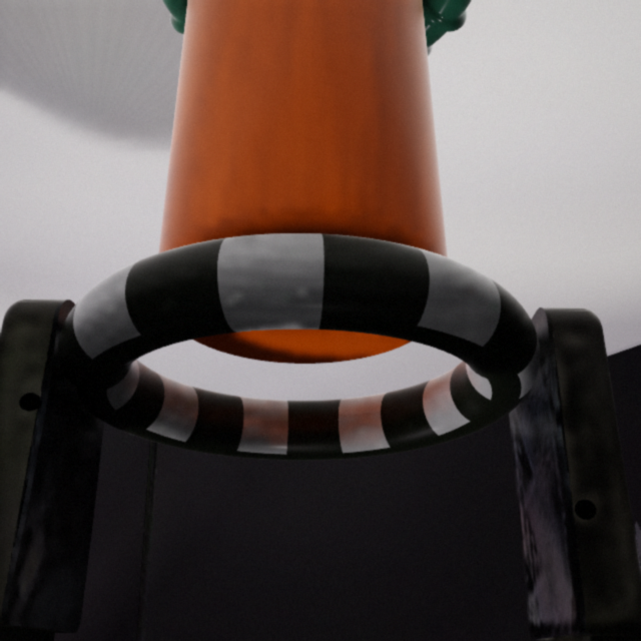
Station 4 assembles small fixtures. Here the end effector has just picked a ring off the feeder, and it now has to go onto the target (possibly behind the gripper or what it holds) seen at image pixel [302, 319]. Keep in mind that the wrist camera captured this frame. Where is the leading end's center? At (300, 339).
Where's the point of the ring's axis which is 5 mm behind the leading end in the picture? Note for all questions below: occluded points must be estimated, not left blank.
(300, 374)

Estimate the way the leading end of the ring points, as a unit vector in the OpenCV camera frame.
[-0.01, -0.91, 0.42]

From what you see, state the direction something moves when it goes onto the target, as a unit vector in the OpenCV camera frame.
[0.00, -0.91, 0.42]

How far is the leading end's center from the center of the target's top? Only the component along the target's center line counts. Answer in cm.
0.38 cm

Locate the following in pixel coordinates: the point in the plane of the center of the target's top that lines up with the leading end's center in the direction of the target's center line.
(300, 313)

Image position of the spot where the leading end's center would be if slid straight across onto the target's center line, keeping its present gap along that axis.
(302, 345)

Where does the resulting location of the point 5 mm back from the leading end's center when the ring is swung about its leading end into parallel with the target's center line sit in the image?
(300, 374)

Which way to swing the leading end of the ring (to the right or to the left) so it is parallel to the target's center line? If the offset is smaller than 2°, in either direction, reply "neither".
neither

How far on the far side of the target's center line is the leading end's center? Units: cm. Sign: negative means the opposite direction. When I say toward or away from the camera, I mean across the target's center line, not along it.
-0.21
